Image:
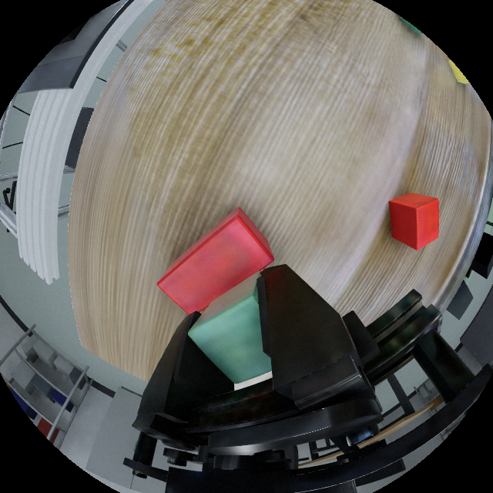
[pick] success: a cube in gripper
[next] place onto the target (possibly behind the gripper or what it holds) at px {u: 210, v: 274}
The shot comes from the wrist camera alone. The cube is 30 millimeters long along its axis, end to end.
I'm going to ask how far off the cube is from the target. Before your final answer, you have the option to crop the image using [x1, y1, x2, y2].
[120, 90, 420, 390]
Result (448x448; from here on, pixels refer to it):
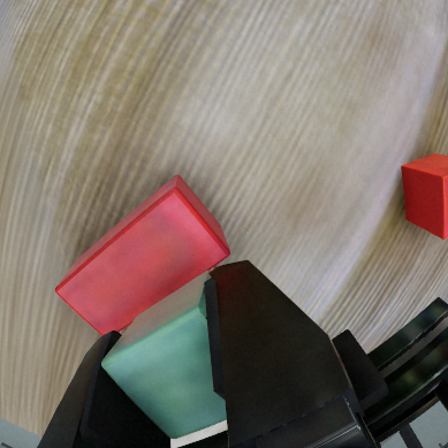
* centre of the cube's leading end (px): [198, 328]
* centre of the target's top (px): [134, 276]
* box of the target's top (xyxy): [52, 185, 233, 341]
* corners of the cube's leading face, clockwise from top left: [136, 314], [209, 267], [261, 339], [189, 378]
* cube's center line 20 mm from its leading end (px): [189, 362]
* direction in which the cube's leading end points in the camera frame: [0.14, -0.13, 0.98]
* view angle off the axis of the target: 30°

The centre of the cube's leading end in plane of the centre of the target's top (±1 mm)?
no
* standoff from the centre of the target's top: 13.0 mm
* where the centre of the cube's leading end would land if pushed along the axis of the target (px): [197, 305]

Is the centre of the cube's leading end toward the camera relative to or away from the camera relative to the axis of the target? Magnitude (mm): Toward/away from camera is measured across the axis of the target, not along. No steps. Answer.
away, 9.2 mm

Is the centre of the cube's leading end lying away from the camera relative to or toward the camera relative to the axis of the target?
away

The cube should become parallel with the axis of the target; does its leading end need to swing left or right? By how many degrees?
left, 10°

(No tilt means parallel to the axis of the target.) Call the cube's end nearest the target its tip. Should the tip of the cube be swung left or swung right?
It should be swung left.

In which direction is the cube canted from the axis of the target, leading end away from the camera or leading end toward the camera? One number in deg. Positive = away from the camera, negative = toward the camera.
11

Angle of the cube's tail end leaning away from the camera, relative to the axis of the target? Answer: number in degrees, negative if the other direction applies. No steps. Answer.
-11
